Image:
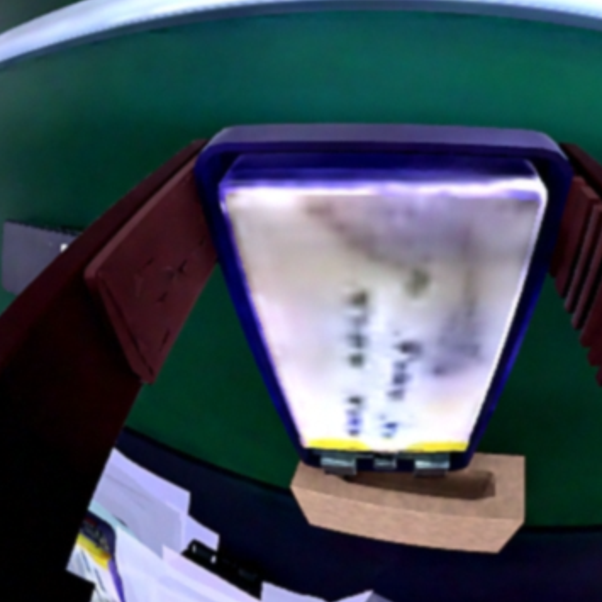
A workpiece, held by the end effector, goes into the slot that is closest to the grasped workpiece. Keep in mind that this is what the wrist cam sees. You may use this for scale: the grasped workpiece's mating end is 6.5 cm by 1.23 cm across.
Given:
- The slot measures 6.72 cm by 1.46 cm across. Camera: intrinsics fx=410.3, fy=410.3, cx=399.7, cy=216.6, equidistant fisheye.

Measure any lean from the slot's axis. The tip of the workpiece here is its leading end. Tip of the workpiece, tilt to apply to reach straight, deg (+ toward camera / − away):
6°
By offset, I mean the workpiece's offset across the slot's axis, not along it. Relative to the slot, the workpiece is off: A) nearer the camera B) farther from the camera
B
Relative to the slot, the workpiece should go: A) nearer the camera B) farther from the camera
A
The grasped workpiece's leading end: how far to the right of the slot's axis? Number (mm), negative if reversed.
-11.4
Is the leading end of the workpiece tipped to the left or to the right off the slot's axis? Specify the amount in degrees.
left, 1°
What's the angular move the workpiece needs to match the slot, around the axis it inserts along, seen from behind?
10 degrees clockwise
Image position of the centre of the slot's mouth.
[412, 477]
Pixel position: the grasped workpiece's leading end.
[384, 464]
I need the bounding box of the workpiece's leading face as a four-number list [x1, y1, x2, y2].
[311, 448, 458, 476]
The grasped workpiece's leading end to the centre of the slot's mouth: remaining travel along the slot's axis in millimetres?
2.3 mm
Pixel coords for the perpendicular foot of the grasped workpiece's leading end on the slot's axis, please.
[413, 475]
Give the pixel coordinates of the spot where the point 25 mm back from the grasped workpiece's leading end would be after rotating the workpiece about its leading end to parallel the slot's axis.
[384, 435]
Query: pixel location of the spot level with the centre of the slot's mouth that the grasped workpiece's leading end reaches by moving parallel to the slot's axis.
[385, 466]
